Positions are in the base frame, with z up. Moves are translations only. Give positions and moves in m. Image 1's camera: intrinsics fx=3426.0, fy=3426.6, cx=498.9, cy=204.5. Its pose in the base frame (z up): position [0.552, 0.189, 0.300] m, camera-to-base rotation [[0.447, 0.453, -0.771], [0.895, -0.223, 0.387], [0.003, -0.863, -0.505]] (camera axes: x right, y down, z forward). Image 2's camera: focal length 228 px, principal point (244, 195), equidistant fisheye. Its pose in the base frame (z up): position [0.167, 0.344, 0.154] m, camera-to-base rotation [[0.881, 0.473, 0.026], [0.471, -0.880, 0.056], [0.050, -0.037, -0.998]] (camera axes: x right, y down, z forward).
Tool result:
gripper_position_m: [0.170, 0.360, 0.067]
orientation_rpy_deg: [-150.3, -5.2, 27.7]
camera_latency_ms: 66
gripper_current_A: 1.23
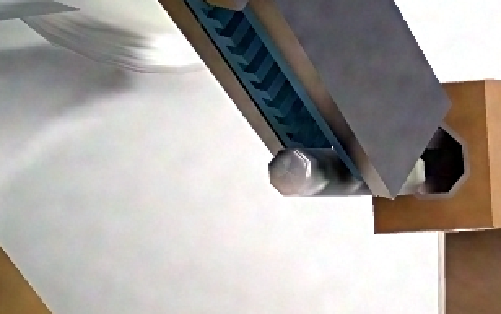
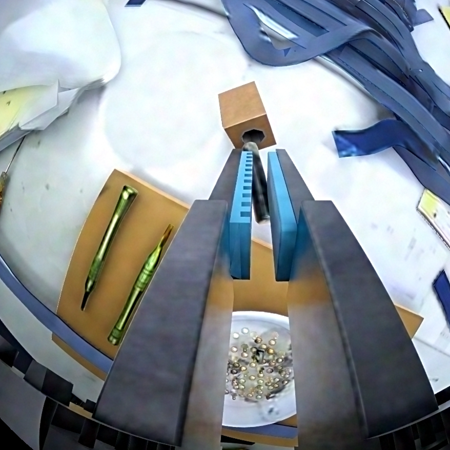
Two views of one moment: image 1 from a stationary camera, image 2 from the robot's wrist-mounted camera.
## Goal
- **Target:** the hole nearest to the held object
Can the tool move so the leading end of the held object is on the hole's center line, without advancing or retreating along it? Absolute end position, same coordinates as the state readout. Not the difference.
[0.171, 0.362, 0.069]
